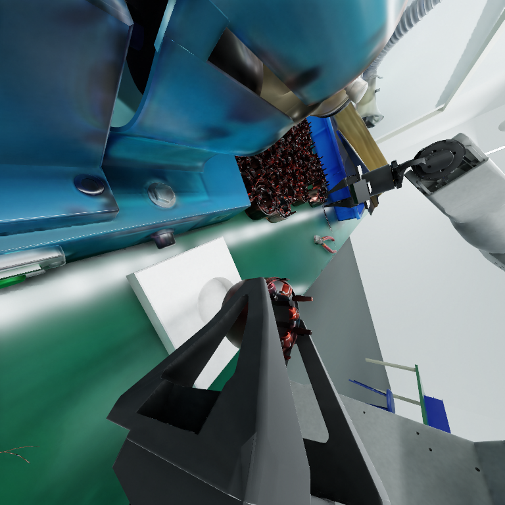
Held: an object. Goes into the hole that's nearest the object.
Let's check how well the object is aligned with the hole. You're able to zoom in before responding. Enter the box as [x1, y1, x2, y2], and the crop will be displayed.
[110, 160, 350, 400]
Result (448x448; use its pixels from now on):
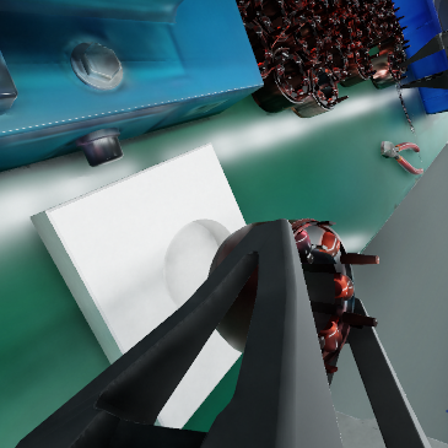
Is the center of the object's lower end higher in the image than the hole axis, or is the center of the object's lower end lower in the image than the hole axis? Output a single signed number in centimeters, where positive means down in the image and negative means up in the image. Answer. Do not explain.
+0.72
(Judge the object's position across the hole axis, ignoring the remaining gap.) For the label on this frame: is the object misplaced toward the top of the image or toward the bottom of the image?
Bottom
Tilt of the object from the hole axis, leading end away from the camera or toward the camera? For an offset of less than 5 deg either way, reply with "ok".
ok
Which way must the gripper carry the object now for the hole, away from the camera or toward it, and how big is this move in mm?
Away from the camera, 12.3 mm.
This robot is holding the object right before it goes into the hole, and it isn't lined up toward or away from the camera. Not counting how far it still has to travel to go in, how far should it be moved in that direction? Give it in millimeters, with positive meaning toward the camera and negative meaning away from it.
-12.3 mm
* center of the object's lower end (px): x=253, y=283
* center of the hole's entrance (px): x=205, y=264
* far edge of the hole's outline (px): x=239, y=267
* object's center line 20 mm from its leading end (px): x=291, y=287
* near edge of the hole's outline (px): x=163, y=261
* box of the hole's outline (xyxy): [163, 218, 239, 314]
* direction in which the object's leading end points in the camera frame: [-0.72, 0.16, 0.67]
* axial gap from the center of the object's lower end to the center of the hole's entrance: 5.09 cm
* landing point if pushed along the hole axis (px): x=184, y=277
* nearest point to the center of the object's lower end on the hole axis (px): x=274, y=266
